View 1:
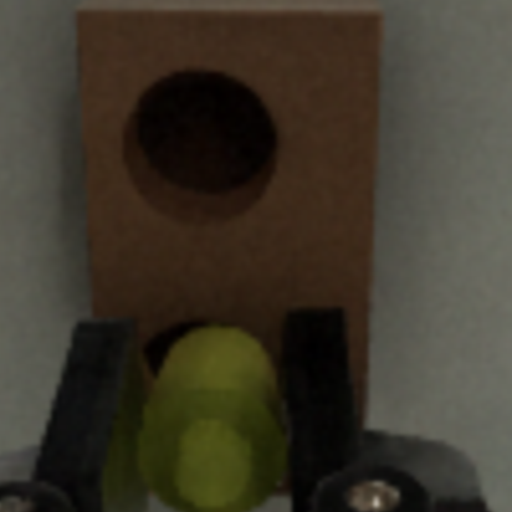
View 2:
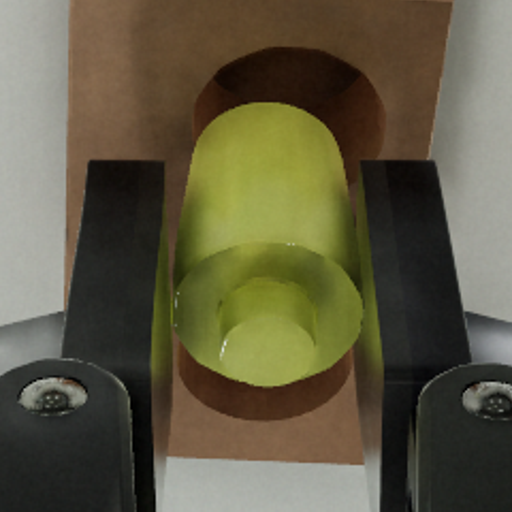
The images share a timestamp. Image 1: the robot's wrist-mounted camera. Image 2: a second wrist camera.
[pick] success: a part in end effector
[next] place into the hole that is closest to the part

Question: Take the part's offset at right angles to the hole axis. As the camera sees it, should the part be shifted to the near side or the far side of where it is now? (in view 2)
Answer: the near side

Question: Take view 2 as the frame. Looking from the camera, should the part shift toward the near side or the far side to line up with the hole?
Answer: Near side

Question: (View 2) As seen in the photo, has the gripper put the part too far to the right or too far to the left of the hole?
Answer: It has put it too far to the left.
